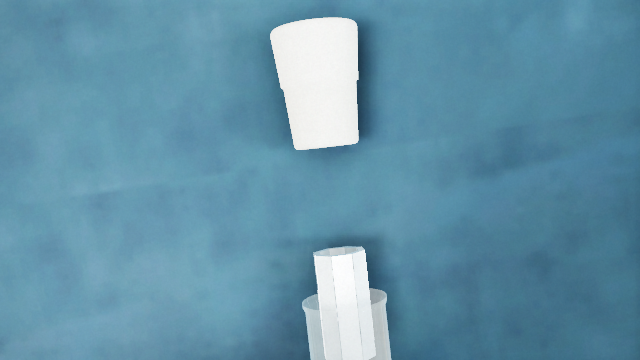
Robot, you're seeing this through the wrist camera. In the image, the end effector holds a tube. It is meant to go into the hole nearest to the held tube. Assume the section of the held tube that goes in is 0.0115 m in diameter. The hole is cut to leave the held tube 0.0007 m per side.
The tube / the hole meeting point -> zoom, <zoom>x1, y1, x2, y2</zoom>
<zoom>210, 40, 530, 360</zoom>
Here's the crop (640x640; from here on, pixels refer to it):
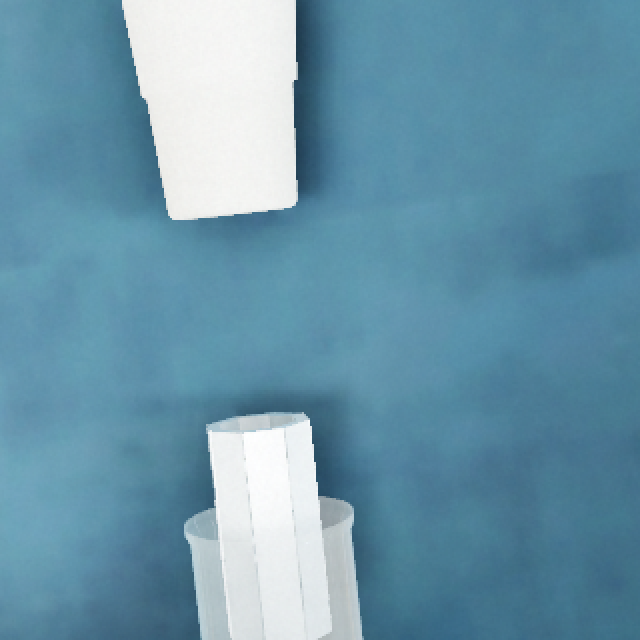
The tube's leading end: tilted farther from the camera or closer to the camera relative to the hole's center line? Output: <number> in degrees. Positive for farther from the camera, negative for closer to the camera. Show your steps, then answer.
Leading end at (257, 422)
20 mm back along its center line: (276, 593)
If it were straight, that would be at (276, 592)
The difference has a component of 1.1 px closer to the camera
At about 2.89 px/mm, that's 1.1 / 2.89 = 0.4 mm
Its tail end leans asin(0.4 / 20) = 1° that way, so its leading end points farther from the camera
So: 1
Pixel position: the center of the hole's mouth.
(233, 213)
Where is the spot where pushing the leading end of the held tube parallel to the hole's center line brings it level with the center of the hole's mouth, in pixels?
(233, 213)
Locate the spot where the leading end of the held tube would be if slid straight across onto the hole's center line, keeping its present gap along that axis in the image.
(257, 422)
